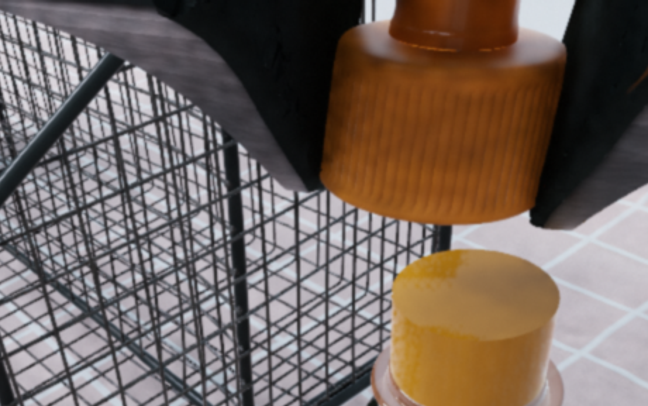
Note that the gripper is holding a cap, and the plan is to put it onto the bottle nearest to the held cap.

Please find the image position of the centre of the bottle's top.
[473, 291]
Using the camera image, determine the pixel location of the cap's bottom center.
[427, 180]
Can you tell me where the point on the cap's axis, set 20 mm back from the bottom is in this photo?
[450, 38]
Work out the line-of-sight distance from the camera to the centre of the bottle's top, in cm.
14.0 cm
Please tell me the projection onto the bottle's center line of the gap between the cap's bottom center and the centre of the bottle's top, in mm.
20.4 mm
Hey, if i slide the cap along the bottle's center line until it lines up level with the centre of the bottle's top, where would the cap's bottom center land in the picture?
[422, 294]
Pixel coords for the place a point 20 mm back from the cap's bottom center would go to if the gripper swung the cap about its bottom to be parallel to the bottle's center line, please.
[434, 43]
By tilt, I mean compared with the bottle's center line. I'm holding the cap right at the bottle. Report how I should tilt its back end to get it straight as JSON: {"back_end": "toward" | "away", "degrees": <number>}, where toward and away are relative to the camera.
{"back_end": "toward", "degrees": 6.5}
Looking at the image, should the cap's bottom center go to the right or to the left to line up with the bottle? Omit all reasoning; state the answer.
right
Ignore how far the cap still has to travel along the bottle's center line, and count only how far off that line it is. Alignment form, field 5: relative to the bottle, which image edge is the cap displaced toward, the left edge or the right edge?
Left edge
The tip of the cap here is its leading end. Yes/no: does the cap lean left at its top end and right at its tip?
no
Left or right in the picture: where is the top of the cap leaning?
Right
